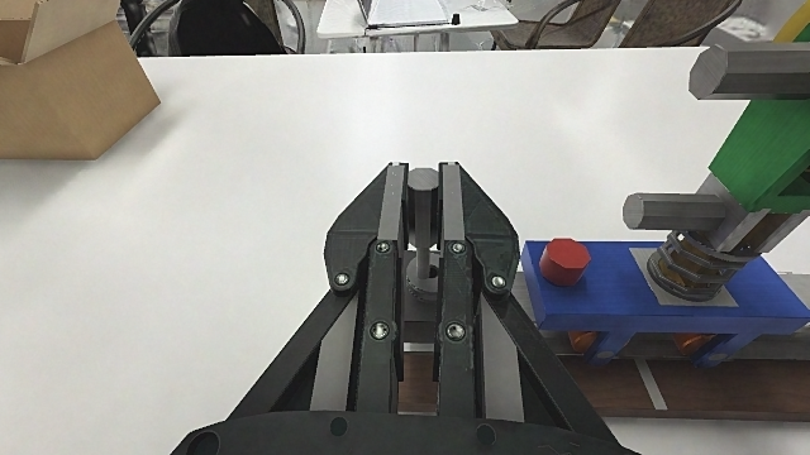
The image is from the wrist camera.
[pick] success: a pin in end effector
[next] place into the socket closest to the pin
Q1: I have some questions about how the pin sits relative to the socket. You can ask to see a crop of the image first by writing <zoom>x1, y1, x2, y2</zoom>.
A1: <zoom>350, 210, 480, 340</zoom>
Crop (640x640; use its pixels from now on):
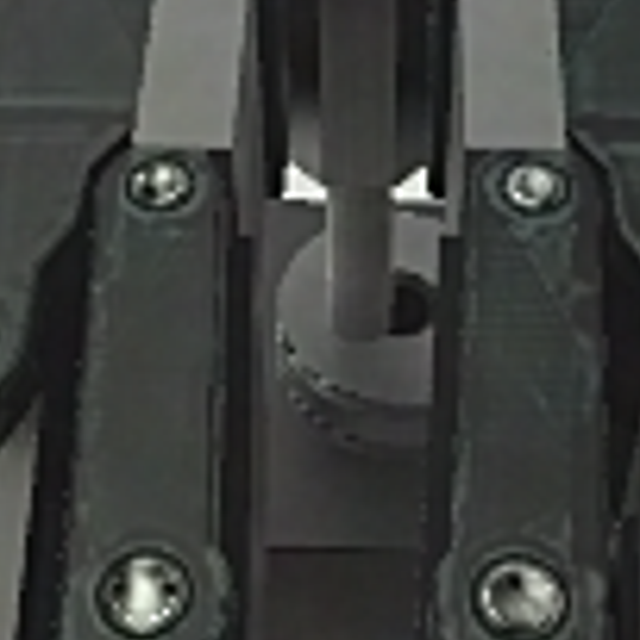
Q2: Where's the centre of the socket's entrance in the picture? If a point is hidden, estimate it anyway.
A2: (397, 303)
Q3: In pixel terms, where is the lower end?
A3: (359, 324)
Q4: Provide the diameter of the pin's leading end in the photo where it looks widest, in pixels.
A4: 63
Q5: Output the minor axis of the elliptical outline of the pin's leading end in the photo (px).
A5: 49
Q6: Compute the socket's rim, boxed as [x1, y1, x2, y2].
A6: [360, 274, 434, 332]
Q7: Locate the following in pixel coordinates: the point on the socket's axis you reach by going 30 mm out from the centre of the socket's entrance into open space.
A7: (407, 93)
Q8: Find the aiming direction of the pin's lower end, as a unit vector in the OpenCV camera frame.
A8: [0.03, 0.73, 0.68]
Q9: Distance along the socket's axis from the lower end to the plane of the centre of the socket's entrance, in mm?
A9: 4 mm
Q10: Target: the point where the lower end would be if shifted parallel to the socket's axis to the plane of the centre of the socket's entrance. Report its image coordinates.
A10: (358, 346)
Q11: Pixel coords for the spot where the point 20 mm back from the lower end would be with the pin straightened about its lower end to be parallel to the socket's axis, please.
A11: (362, 187)
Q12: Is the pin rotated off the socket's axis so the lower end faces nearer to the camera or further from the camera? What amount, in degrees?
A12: 2 degrees nearer
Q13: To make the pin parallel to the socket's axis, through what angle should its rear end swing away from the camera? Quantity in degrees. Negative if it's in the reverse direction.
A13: -2
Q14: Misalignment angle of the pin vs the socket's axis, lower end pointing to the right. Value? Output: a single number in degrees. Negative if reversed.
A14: +1
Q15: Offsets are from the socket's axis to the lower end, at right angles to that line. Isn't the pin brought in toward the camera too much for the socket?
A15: Yes
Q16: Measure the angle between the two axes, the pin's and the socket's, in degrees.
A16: 2
